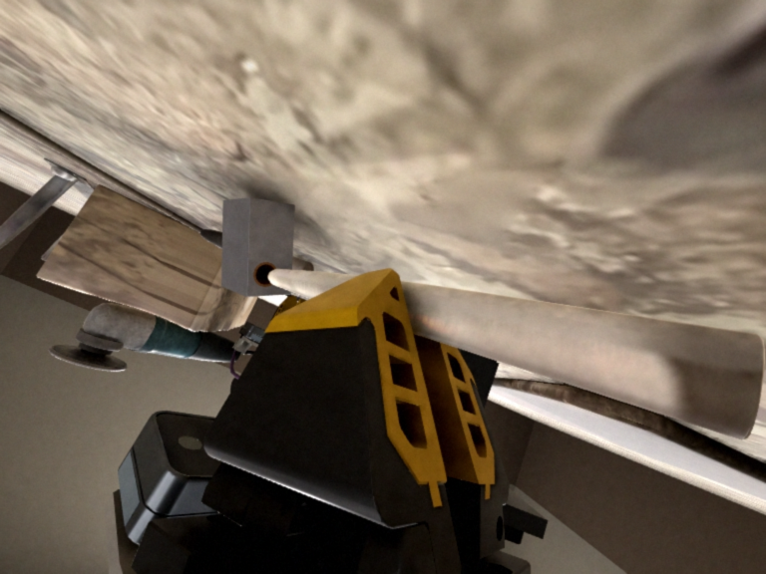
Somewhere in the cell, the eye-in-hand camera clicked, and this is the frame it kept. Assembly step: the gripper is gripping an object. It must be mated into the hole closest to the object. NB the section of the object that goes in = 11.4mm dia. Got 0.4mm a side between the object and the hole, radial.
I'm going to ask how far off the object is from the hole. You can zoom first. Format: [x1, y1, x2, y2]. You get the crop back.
[230, 220, 330, 320]
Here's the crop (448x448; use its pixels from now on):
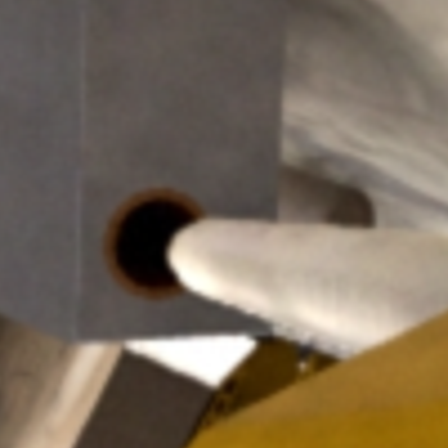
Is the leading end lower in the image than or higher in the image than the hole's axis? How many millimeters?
higher, 0.1 mm
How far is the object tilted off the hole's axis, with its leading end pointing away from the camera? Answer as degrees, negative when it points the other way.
-1
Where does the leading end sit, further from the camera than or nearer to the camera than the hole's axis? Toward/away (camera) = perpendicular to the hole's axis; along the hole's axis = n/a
nearer
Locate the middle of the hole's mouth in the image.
(159, 244)
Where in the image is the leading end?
(191, 251)
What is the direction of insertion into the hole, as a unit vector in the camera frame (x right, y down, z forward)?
[-0.70, -0.15, 0.70]
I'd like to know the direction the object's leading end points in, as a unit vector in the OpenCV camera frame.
[-0.72, -0.13, 0.68]
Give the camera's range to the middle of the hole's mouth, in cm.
20.3 cm
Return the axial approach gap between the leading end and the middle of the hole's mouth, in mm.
17.2 mm
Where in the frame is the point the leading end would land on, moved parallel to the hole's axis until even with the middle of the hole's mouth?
(130, 235)
